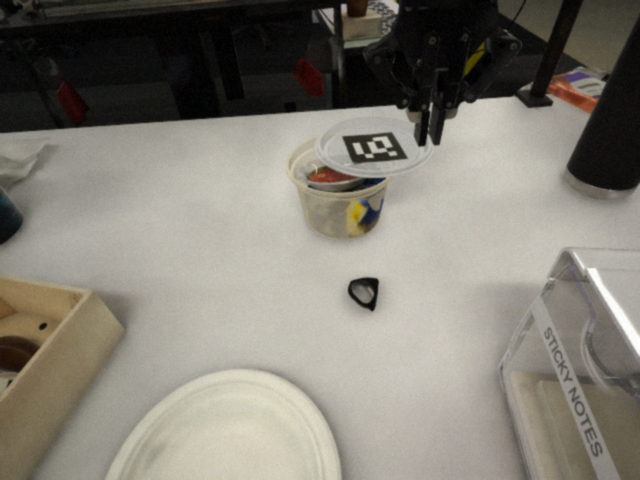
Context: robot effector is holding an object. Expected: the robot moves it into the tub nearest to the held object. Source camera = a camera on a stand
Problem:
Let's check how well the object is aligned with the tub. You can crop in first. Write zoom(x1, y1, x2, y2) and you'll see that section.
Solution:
zoom(290, 40, 550, 300)
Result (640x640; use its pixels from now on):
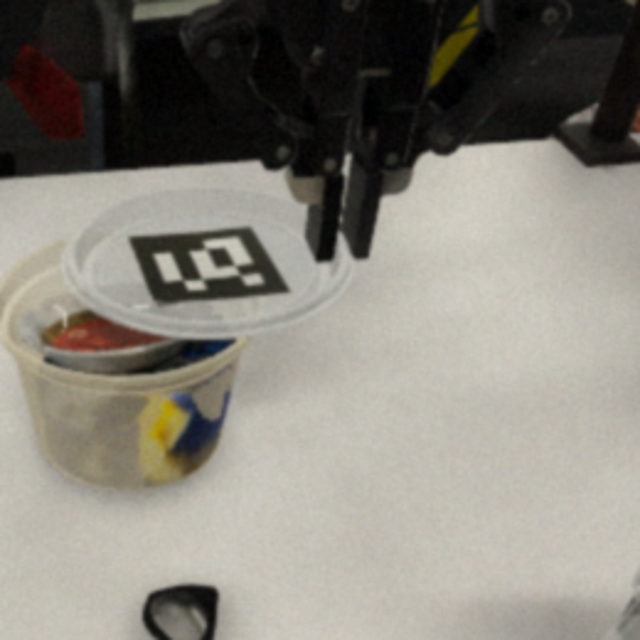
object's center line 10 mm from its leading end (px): x=205, y=248
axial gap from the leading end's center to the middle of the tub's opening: 3.5 mm

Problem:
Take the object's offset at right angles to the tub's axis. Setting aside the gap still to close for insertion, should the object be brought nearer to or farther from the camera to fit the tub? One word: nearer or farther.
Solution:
nearer
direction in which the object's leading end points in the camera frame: [0.06, 0.72, 0.69]
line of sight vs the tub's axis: 58°
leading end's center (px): x=204, y=270
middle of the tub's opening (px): x=126, y=295
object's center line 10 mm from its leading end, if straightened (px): x=205, y=249
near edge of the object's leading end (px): x=207, y=341
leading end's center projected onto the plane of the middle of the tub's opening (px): x=203, y=277
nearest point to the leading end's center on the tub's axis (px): x=126, y=288
